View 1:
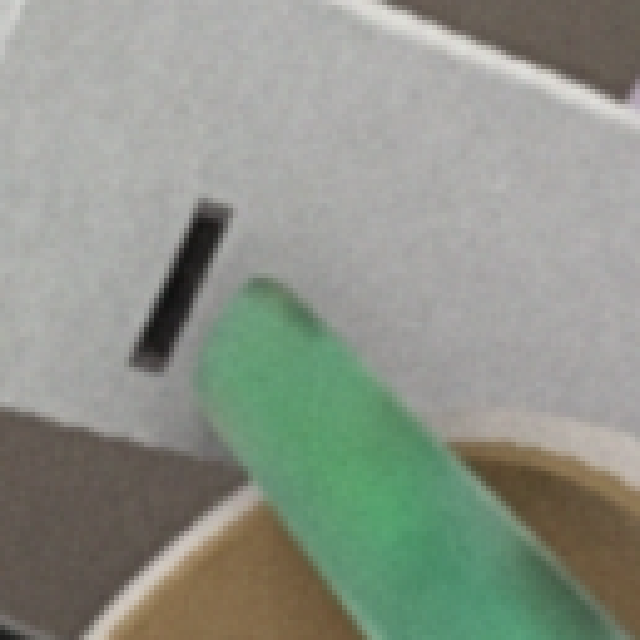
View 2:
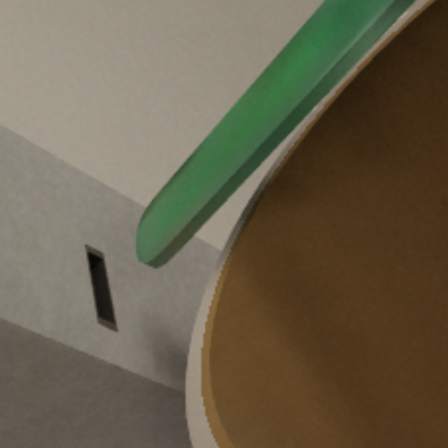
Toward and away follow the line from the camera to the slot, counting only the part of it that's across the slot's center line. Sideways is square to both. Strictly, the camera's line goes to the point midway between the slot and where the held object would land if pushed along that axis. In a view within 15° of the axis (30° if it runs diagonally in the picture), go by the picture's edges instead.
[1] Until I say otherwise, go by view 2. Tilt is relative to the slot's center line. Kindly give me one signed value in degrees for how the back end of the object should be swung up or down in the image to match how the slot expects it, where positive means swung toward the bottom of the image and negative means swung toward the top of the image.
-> +4°
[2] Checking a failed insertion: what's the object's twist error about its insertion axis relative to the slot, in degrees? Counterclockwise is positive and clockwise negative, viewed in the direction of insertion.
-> -7°
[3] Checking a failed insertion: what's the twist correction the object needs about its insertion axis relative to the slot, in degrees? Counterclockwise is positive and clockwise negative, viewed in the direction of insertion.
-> 7°
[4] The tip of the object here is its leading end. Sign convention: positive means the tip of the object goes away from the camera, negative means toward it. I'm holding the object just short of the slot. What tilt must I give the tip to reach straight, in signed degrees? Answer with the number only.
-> -5
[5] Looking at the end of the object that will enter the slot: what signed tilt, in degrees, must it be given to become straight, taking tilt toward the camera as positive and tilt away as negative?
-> 5°
